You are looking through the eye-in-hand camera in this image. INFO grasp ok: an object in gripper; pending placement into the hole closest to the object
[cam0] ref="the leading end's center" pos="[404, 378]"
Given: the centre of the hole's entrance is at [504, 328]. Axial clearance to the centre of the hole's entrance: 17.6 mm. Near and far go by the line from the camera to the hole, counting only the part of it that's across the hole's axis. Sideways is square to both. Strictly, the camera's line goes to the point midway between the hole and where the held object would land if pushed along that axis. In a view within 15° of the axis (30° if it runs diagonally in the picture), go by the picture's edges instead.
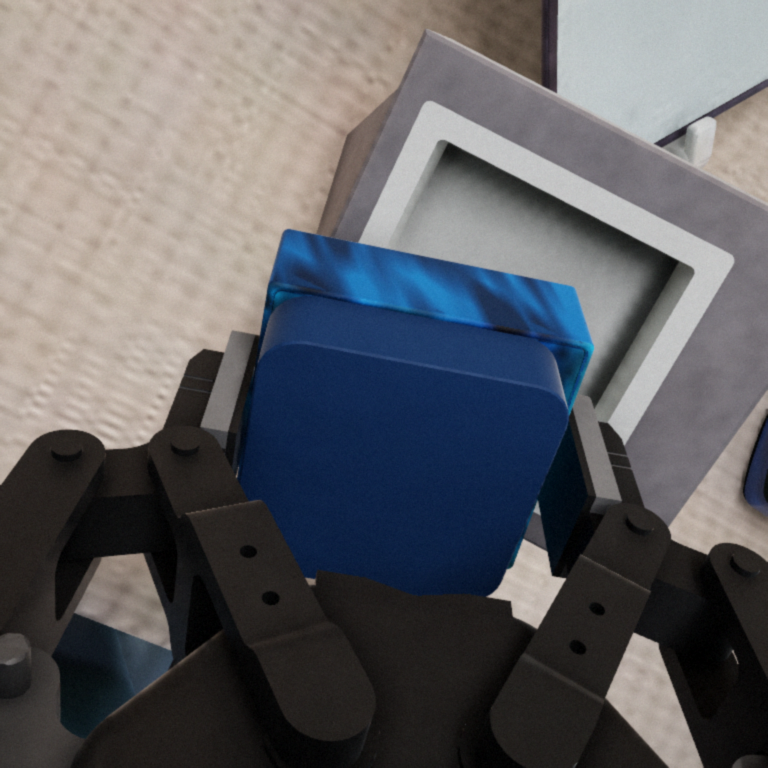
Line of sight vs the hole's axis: 15 degrees
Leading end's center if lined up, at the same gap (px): [498, 347]
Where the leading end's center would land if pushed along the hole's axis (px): [417, 357]
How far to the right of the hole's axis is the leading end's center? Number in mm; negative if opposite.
-16.7
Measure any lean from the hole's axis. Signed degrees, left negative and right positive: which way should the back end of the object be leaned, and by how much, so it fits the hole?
-15°
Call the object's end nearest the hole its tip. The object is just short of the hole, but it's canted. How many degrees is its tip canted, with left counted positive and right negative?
+15°
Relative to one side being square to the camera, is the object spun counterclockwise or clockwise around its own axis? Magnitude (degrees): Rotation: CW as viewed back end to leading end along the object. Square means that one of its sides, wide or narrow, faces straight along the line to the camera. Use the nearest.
13 degrees clockwise
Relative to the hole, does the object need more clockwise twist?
Yes.
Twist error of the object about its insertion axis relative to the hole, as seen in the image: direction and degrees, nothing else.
counterclockwise 12°
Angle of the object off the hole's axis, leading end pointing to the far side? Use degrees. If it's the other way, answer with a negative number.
-12
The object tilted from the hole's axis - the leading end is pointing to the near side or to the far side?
Near side
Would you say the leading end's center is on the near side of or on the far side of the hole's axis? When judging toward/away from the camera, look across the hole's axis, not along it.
Far side
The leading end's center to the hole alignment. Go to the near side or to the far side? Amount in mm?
16.1 mm to the near side
